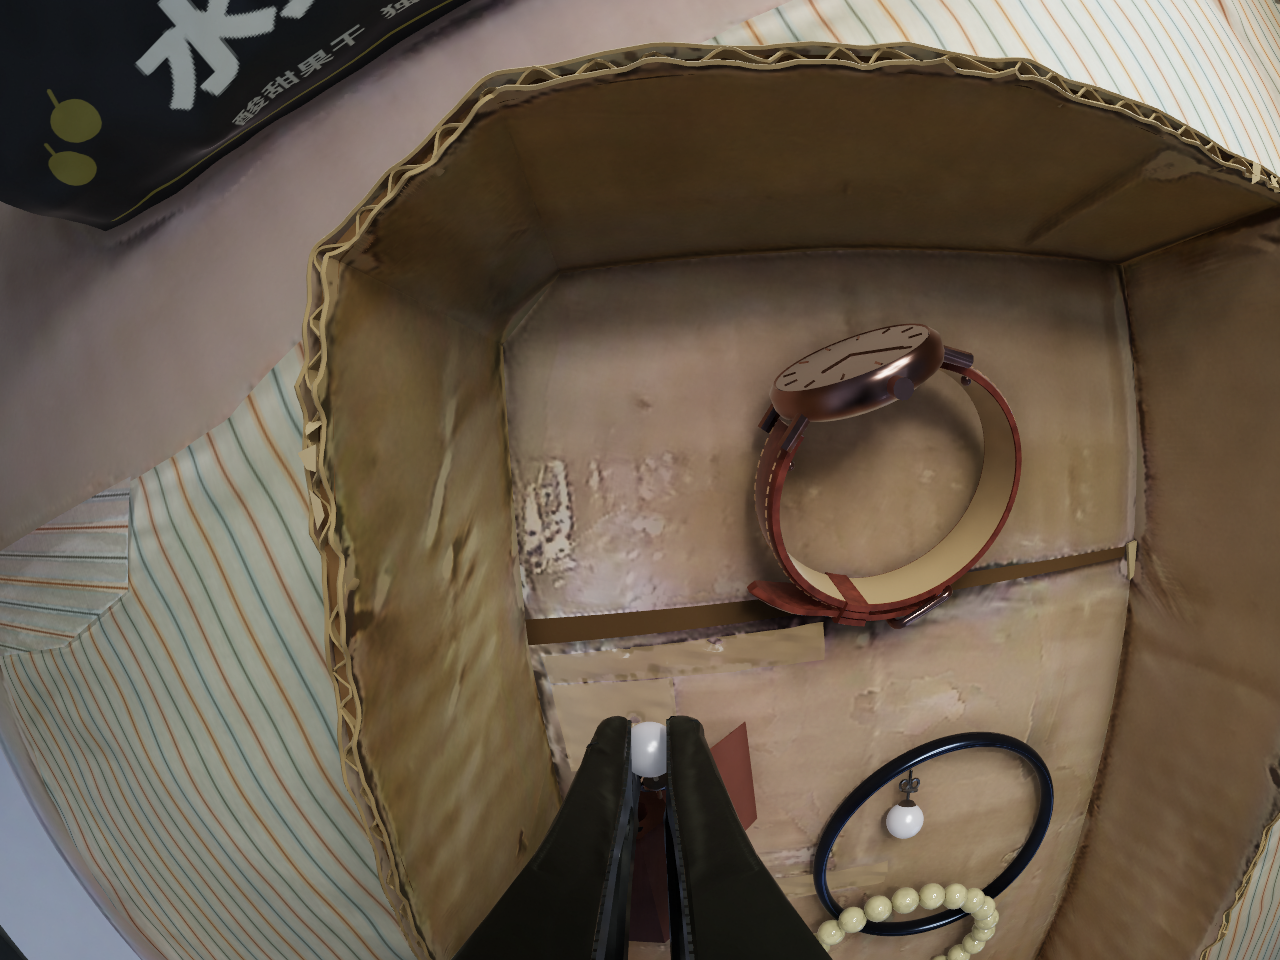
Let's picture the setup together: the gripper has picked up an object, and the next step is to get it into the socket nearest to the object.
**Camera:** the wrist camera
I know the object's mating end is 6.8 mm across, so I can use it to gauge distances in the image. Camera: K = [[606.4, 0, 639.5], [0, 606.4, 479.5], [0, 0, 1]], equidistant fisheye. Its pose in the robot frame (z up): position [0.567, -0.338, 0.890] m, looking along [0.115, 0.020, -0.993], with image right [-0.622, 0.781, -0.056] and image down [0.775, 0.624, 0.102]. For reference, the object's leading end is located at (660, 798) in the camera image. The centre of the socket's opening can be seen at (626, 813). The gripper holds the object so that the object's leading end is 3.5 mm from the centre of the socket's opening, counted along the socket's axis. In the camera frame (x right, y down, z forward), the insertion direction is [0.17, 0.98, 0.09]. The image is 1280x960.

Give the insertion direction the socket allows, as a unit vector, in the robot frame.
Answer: [0.67, 0.75, 0.00]
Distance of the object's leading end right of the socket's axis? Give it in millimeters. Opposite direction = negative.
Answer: 7
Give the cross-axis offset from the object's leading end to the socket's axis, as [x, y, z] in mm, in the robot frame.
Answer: [5.2, -4.6, -1.1]
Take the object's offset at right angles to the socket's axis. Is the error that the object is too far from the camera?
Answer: No
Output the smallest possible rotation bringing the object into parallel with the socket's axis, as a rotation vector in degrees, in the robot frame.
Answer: [12, -11, 2]
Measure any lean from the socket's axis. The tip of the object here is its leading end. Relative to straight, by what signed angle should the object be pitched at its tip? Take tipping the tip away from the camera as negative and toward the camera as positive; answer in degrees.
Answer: +16.4°
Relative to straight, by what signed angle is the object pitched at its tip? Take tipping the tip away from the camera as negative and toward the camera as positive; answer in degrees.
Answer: -16.4°
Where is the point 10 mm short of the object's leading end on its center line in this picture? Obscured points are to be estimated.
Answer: (652, 763)
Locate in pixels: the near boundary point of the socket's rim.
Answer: (628, 826)
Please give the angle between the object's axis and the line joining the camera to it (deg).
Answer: 38.5
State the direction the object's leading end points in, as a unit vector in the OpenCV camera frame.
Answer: [0.15, 0.92, 0.37]
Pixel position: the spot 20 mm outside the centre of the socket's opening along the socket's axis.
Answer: (605, 722)
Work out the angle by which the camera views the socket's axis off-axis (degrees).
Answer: 54.1
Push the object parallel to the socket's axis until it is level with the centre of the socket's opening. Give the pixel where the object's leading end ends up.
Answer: (663, 813)
